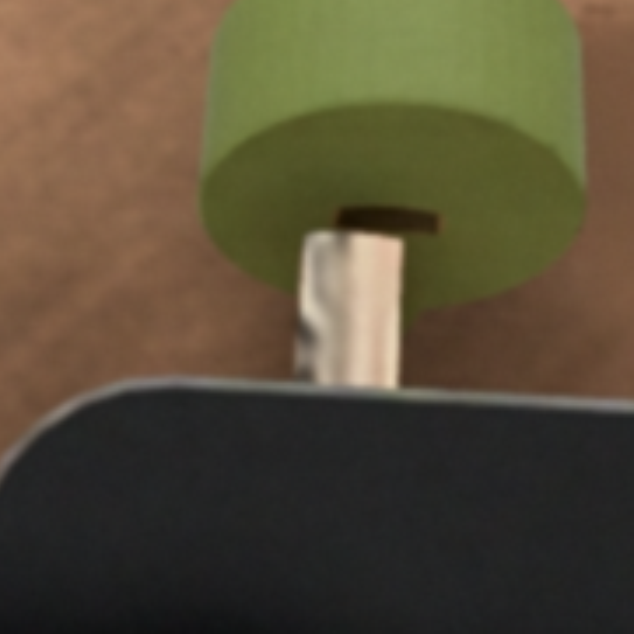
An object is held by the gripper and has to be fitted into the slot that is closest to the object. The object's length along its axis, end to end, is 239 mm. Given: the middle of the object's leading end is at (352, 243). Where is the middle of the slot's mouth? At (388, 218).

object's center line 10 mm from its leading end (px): (349, 311)
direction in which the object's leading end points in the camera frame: [0.07, -0.91, 0.40]
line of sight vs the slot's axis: 57.6°
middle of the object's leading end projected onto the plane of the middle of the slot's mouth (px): (354, 207)
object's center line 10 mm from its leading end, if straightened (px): (350, 311)

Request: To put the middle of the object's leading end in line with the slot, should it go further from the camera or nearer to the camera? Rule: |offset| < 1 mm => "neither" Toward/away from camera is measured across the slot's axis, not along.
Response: further
